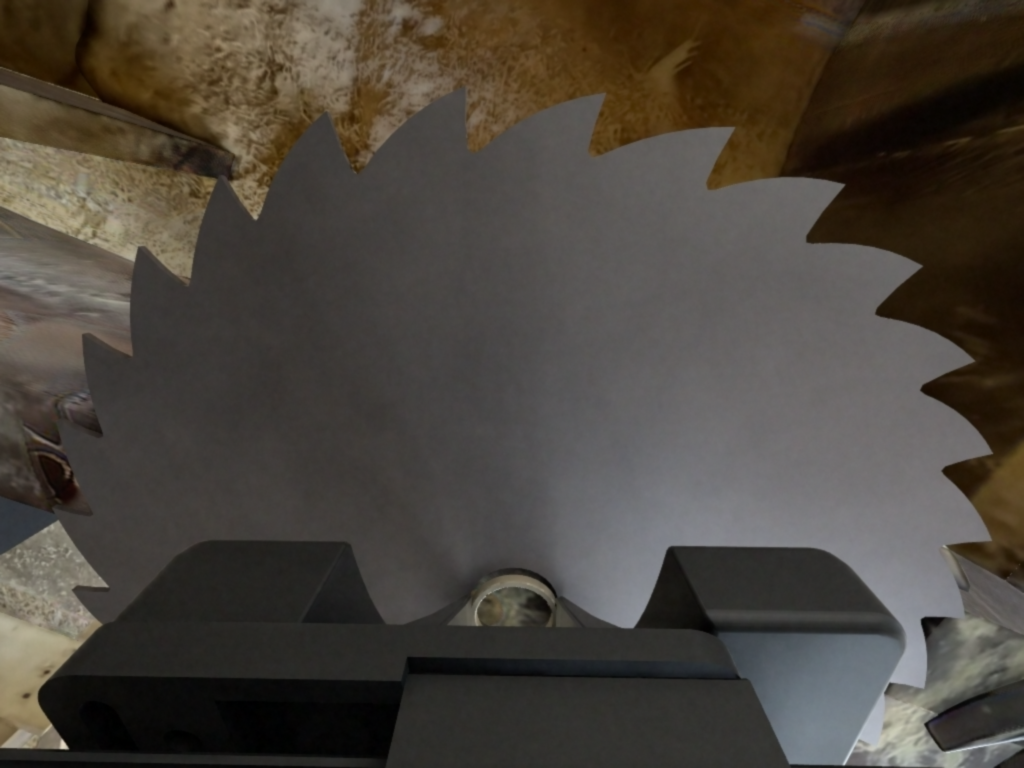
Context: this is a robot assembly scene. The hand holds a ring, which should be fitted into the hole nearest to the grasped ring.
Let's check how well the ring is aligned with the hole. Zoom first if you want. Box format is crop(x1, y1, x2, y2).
crop(430, 510, 610, 690)
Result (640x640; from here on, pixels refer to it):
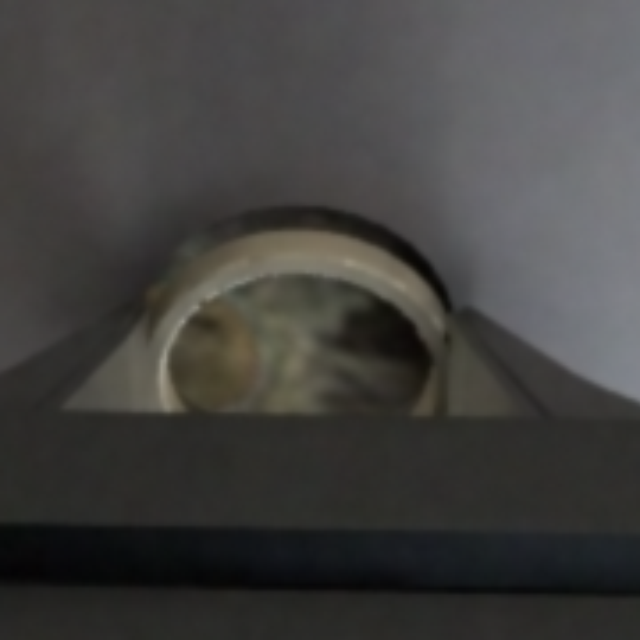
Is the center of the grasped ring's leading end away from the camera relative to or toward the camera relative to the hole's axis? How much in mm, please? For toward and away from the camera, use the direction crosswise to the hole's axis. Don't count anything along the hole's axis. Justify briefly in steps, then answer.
Leading end at (298, 357), hole at (297, 334)
Gap along the axis ≈ 0.7 mm
Pushed straight in, it lands at (298, 350)
Its miss has a component of 16.6 px away from the camera
Scale that way ≈ 8.16 px/mm
Offset = 16.6 / 8.16 = 2.0 mm
=> 2.0 mm away
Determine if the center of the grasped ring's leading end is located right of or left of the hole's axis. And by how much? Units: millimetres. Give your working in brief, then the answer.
Leading end at (298, 357), hole at (297, 334)
Gap along the axis ≈ 0.7 mm
Pushed straight in, it lands at (298, 350)
Its miss has a component of 1.0 px right
Scale that way ≈ 10.31 px/mm
Offset = 1.0 / 10.31 = 0.1 mm
=> 0.1 mm right
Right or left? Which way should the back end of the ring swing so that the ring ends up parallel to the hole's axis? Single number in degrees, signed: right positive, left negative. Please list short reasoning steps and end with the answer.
Leading end at (298, 357)
10 mm back along its center line: (297, 445)
If it were straight, that would be at (297, 445)
The difference has a component of 0.3 px left
At about 11.03 px/mm, that's 0.3 / 11.03 = 0.0 mm
Its back end leans asin(0.0 / 10) = 0° that way
=> 0
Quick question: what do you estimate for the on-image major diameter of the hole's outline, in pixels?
315
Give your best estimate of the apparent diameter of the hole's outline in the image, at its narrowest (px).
249
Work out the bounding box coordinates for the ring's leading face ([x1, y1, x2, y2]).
[143, 228, 455, 477]
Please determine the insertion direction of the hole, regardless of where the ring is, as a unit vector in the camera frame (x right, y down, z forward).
[0.01, -0.31, 0.95]
